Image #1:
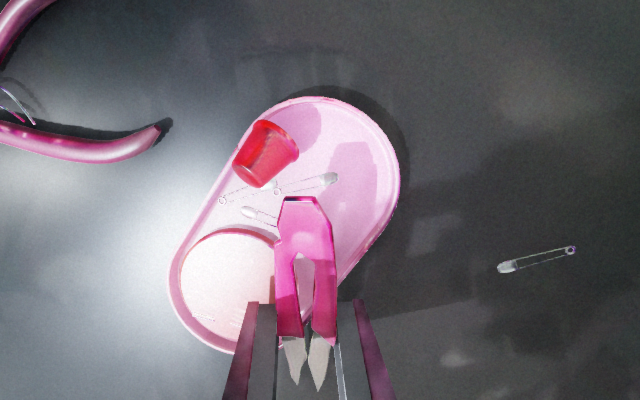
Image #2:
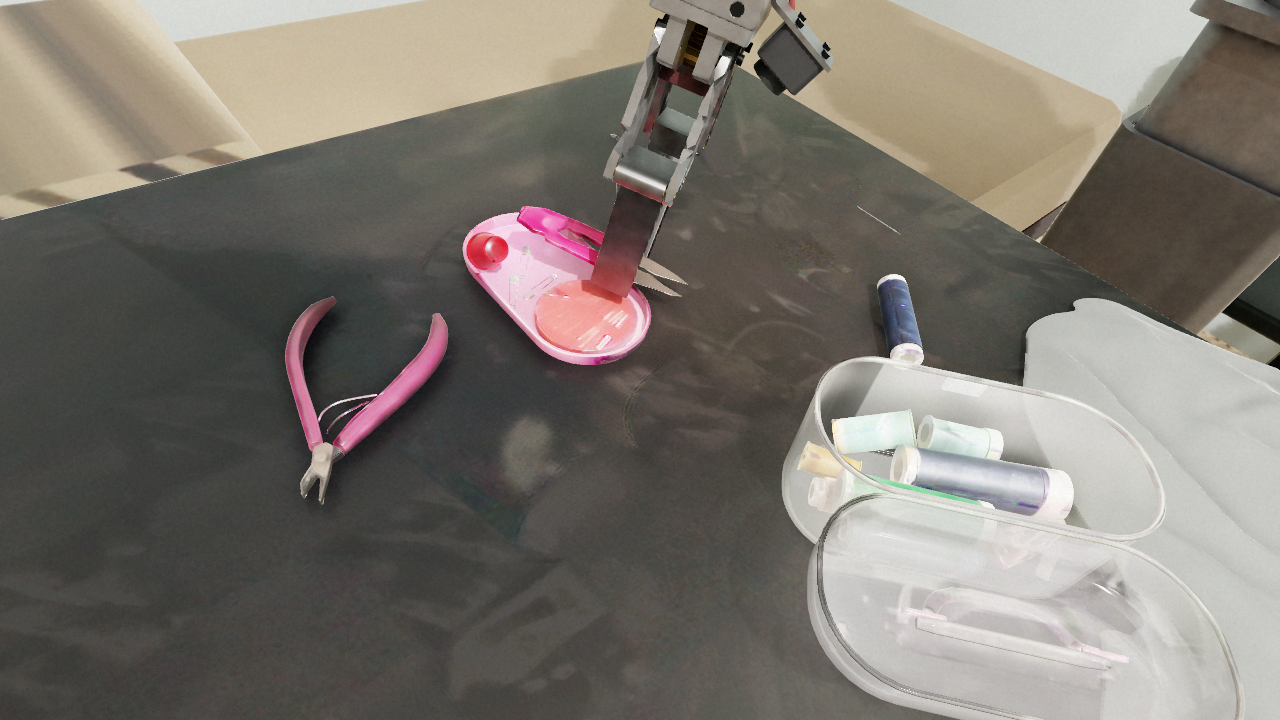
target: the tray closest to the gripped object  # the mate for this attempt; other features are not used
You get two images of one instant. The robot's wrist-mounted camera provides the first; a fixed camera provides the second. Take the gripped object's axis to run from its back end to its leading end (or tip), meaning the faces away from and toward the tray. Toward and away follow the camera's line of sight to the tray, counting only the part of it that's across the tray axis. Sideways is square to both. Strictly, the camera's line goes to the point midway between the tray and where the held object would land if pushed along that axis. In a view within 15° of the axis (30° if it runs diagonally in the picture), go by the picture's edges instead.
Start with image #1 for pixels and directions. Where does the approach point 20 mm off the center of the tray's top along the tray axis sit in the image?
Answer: (259, 262)
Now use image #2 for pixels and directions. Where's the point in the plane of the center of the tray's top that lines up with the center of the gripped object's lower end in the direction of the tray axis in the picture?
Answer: (600, 269)
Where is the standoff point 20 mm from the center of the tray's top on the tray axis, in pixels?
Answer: (555, 247)
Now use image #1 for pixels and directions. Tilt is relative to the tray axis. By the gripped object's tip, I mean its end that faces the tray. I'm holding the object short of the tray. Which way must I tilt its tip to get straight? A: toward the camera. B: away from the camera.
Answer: B
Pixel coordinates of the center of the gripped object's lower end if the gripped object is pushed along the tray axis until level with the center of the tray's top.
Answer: (311, 289)
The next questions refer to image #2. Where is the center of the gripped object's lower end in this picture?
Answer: (602, 252)
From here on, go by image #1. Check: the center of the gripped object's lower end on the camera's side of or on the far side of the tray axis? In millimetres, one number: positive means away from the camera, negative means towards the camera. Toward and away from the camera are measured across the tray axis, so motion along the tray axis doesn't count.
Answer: 13
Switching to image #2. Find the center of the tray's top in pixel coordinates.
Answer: (554, 277)
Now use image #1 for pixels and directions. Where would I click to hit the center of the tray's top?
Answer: (273, 241)
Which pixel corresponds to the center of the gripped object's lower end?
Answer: (307, 304)
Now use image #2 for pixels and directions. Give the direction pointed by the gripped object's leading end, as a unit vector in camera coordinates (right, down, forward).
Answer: [-0.30, 0.56, 0.77]
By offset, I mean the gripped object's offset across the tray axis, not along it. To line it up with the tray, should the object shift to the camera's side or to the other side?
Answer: the camera's side
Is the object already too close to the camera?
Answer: No
